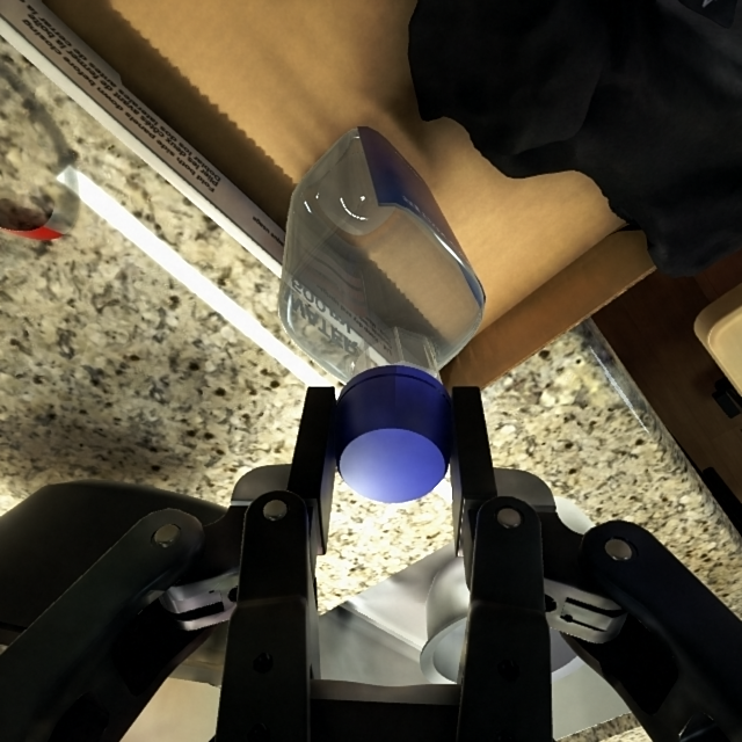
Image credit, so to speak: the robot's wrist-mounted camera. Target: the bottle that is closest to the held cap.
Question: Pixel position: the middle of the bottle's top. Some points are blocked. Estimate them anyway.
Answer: (399, 399)
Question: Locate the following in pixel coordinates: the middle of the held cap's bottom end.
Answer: (393, 410)
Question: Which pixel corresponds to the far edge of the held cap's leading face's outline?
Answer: (401, 453)
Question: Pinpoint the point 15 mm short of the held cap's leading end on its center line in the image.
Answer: (392, 449)
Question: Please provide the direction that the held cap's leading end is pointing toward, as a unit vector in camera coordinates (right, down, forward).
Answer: [0.06, -0.58, 0.81]
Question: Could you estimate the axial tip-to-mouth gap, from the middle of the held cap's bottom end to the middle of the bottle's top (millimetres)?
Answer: 4.3
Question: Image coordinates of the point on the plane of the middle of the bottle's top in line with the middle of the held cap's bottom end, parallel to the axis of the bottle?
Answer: (392, 400)
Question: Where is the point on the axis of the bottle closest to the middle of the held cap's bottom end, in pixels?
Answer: (401, 409)
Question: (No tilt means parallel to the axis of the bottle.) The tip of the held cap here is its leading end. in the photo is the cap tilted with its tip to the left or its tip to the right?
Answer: right
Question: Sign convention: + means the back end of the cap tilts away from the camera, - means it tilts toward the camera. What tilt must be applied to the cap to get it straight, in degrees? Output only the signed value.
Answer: +2.3
